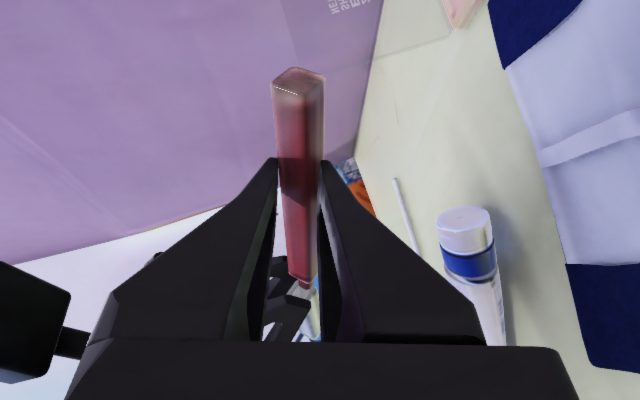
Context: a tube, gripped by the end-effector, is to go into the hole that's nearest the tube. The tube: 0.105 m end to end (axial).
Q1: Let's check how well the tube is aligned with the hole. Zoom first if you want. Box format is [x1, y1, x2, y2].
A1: [260, 230, 360, 330]
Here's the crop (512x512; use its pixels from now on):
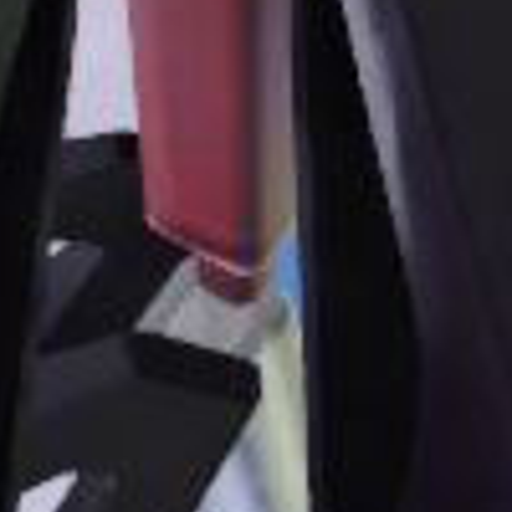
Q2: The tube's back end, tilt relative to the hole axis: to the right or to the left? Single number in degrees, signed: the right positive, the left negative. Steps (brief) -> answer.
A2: Leading end at [236, 271]
30 mm back along its center line: [227, 76]
If it were straight, that would be at [182, 94]
The difference has a component of 48.6 px to the right
At about 12.5 px/mm, that's 48.6 / 12.5 = 3.9 mm
Its back end leans asin(3.9 / 30) = 7° that way, so its leading end points to the left
So: 7
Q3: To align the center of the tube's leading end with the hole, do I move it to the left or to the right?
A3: left
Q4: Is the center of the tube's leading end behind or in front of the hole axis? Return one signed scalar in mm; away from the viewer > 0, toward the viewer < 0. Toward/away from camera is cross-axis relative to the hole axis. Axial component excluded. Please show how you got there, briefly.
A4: Leading end at [236, 271], hole at [210, 322]
Gap along the axis ≈ 1.5 mm
Pushed straight in, it lands at [238, 279]
Its miss has a component of 32.0 px away from the viewer
Scale that way ≈ 9.82 px/mm
Offset = 32.0 / 9.82 = 3.3 mm
So: 3.3
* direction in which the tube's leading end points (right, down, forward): [0.00, 0.68, 0.73]
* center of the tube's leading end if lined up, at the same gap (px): [207, 315]
